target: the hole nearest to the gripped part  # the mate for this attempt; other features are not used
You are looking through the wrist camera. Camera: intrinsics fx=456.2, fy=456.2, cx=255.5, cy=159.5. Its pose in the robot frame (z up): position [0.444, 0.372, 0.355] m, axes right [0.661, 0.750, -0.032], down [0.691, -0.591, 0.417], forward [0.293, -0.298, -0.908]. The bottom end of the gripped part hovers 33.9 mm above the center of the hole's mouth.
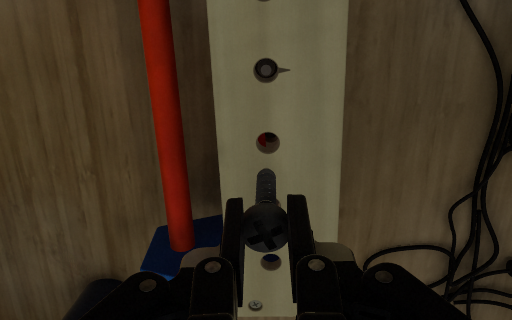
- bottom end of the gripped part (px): (266, 172)
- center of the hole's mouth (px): (267, 143)
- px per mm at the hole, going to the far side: 1.7
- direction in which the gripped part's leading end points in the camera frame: [0.03, -0.46, 0.89]
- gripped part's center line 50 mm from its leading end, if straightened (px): (264, 230)
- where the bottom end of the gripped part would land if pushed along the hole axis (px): (267, 145)
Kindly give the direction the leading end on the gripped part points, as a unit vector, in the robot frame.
[-0.04, 0.03, -1.00]
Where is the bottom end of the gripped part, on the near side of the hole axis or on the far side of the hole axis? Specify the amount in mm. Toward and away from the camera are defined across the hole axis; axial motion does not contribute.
far side, 1.5 mm
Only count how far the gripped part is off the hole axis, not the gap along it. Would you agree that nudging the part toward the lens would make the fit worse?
No
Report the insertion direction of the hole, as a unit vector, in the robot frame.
[0.00, 0.00, -1.00]
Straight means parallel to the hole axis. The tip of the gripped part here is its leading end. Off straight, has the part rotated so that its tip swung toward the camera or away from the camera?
Toward the camera
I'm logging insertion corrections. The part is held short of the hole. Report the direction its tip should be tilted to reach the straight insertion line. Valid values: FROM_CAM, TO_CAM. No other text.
FROM_CAM
